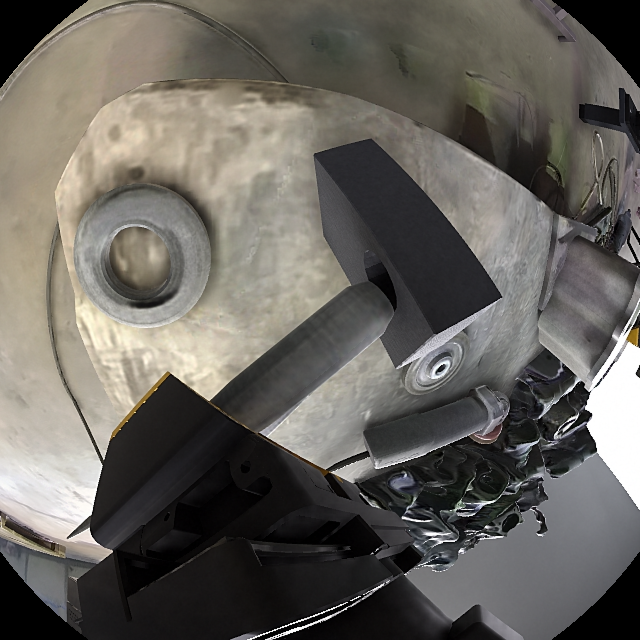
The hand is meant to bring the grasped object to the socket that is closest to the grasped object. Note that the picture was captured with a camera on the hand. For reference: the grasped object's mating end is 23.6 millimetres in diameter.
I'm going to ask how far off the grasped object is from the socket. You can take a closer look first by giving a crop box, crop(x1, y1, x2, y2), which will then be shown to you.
crop(80, 100, 420, 440)
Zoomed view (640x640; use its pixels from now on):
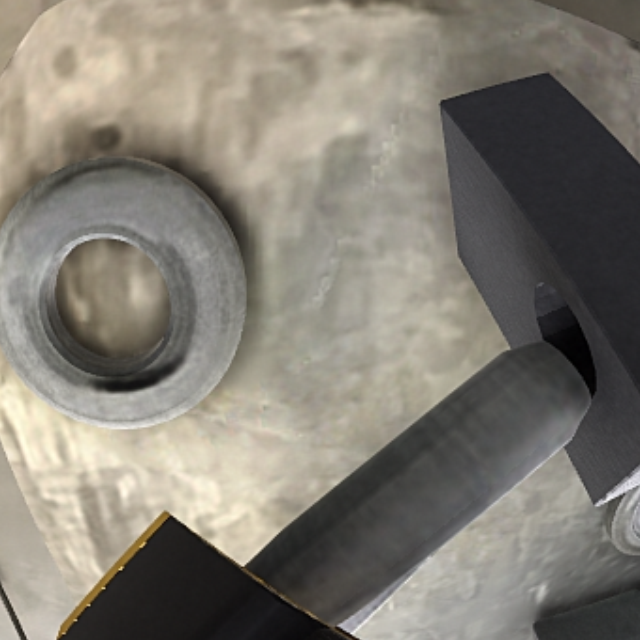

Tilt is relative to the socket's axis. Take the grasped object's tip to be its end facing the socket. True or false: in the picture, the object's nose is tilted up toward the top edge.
True

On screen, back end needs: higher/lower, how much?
Higher, 15°

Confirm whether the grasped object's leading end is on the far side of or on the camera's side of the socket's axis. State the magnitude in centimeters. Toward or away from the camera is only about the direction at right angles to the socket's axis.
camera's side, 0.59 cm

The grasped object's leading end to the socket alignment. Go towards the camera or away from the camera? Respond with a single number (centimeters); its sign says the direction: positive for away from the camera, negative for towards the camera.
+0.59

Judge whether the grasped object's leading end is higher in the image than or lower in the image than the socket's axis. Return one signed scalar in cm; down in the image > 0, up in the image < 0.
+0.63

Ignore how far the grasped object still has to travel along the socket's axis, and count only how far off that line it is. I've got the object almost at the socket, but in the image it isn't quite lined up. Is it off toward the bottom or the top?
bottom
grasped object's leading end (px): (563, 373)
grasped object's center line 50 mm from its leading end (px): (381, 522)
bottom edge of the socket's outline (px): (588, 400)
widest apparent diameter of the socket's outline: 127 px
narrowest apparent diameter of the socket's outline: 40 px
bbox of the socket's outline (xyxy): [533, 283, 596, 399]
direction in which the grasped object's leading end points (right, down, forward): [0.77, -0.63, 0.08]
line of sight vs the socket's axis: 72°
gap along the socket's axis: 0.49 cm
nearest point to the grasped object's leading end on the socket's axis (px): (544, 350)
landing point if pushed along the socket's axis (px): (582, 364)
